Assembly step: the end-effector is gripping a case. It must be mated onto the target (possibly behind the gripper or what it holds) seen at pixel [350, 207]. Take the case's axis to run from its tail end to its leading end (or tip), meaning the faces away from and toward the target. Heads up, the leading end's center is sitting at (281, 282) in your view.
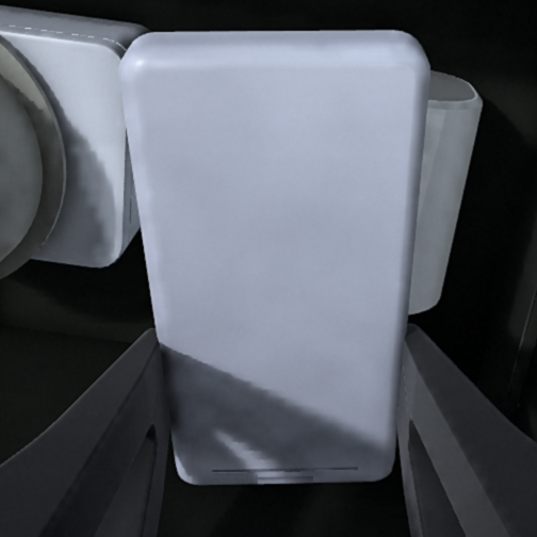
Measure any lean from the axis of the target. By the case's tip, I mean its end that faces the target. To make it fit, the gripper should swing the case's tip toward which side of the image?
Right
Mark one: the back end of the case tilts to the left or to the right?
right
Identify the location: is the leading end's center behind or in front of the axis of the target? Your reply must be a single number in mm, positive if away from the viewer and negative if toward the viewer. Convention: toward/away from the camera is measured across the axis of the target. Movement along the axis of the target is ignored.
+6.6
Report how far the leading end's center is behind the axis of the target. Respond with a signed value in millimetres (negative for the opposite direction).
+6.6
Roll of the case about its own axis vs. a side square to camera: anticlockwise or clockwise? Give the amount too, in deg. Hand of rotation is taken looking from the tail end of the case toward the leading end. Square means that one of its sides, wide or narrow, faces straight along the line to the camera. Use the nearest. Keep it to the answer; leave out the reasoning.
Anticlockwise, 2°
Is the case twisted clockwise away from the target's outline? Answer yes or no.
No
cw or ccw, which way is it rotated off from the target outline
ccw
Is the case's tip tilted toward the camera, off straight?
Yes.
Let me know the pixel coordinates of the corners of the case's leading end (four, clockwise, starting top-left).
(122, 30), (426, 28), (389, 452), (181, 456)
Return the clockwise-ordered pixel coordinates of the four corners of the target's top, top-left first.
(280, 79), (457, 104), (412, 321), (255, 299)
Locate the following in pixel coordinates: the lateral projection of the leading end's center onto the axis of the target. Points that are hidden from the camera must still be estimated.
(350, 250)
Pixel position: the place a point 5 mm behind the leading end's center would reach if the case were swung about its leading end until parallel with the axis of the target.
(278, 299)
